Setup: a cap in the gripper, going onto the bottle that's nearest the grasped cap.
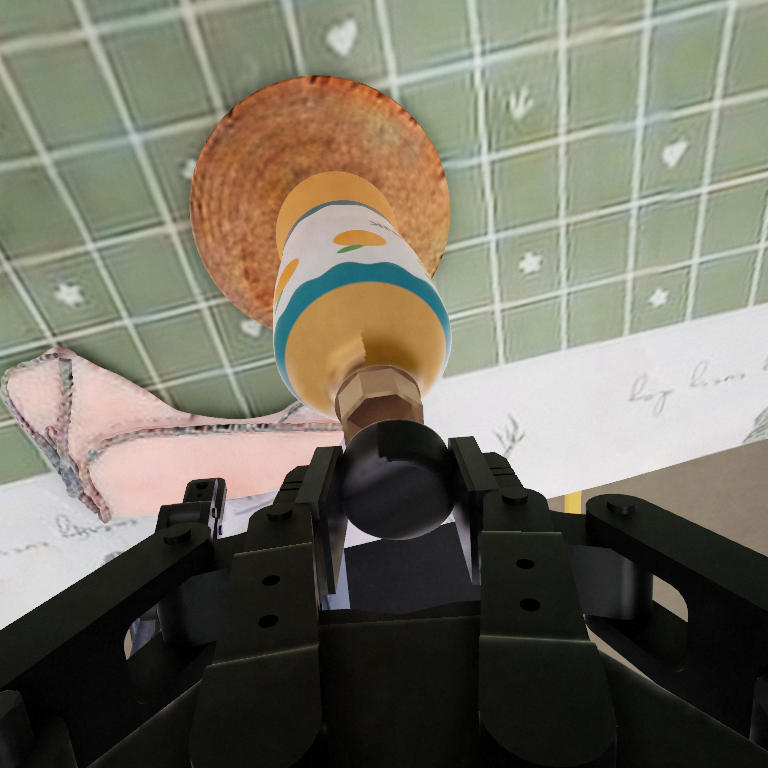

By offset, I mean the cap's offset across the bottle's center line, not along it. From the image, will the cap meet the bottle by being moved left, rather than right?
Yes
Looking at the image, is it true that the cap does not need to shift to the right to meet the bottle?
Yes
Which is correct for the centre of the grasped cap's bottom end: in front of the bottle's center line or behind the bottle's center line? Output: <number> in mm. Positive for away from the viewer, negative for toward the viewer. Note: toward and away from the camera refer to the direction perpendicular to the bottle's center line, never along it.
7.9
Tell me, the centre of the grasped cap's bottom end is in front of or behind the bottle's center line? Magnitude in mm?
7.9 mm behind
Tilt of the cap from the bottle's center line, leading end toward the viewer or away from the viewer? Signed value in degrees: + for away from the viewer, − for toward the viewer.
2
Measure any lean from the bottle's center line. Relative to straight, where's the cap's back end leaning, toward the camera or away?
It's leaning toward the camera.
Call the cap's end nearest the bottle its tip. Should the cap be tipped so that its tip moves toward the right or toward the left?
Its tip should move toward the left.
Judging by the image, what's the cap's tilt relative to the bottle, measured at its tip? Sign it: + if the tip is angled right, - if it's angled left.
6°
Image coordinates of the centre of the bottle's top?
(383, 426)
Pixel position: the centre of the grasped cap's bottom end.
(395, 458)
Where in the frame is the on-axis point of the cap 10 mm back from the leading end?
(397, 482)
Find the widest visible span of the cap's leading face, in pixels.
105
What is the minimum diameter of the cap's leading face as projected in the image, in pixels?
82
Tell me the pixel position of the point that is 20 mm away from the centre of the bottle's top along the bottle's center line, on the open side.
(394, 473)
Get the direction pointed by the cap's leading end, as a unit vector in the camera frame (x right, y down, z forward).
[-0.03, -0.52, 0.85]
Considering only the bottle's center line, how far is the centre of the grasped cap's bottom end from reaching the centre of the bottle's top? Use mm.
5.4 mm
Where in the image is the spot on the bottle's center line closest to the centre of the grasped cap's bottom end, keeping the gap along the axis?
(386, 438)
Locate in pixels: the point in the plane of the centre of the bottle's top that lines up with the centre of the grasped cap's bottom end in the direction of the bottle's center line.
(392, 446)
